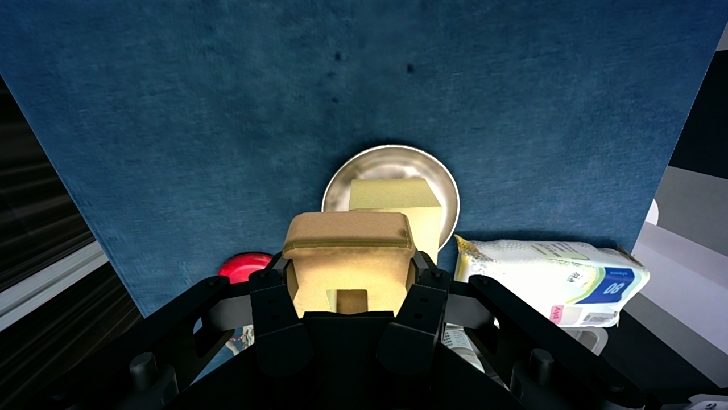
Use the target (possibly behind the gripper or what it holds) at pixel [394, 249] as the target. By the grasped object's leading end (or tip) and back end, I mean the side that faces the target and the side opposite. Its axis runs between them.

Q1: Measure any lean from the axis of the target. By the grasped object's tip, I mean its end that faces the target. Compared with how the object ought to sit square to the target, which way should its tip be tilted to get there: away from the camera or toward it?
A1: Away from the camera
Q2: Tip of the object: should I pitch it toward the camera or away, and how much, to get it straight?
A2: Away, 13°
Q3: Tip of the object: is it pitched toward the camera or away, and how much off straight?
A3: Toward, 13°
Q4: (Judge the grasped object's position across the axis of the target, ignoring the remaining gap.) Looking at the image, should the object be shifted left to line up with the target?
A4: No
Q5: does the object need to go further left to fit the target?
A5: no
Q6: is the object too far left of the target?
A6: yes
